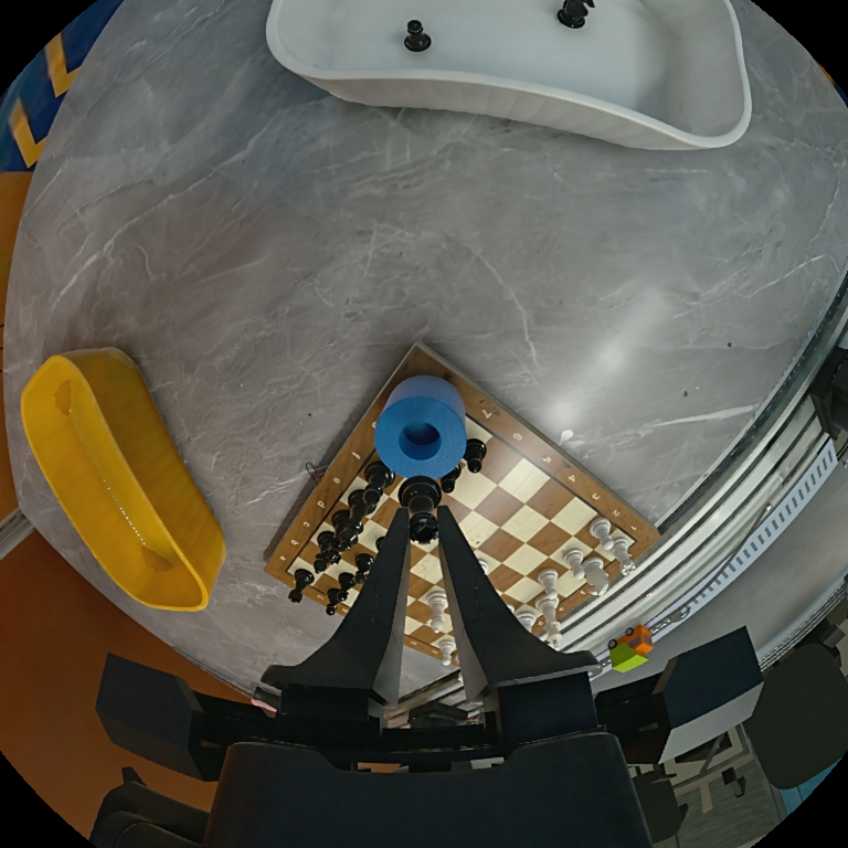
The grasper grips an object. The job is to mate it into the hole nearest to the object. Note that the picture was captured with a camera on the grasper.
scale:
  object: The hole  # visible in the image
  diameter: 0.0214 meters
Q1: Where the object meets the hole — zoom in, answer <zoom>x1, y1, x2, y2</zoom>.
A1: <zoom>330, 380, 510, 560</zoom>
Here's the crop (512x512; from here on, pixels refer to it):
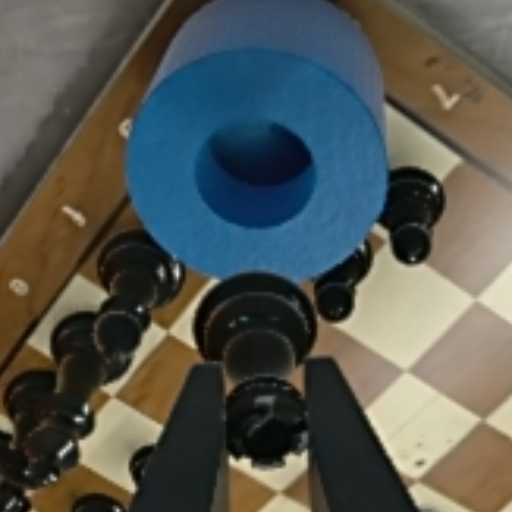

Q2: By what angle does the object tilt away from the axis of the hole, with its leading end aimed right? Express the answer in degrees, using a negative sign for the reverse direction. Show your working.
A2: Leading end at [254, 321]
20 mm back along its center line: [262, 400]
If it were straight, that would be at [241, 405]
The difference has a component of 20.3 px right
At about 7.61 px/mm, that's 20.3 / 7.61 = 2.7 mm
Its rear end leans asin(2.7 / 20) = 8° that way, so its leading end points left
Answer: -8

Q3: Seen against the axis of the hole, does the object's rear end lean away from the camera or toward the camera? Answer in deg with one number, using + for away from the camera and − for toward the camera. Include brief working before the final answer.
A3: Leading end at [254, 321]
20 mm back along its center line: [262, 400]
If it were straight, that would be at [241, 405]
The difference has a component of 8.0 px toward the camera
At about 5.86 px/mm, that's 8.0 / 5.86 = 1.4 mm
Its rear end leans asin(1.4 / 20) = 4° that way, so its leading end points away from the camera
Answer: -4

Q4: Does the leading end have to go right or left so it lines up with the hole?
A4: left

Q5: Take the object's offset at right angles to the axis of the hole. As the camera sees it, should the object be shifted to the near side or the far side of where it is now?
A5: the near side

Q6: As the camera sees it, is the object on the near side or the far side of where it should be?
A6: the far side
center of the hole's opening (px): [255, 175]
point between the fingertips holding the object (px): [255, 380]
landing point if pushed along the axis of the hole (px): [272, 209]
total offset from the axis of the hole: 7.3 mm
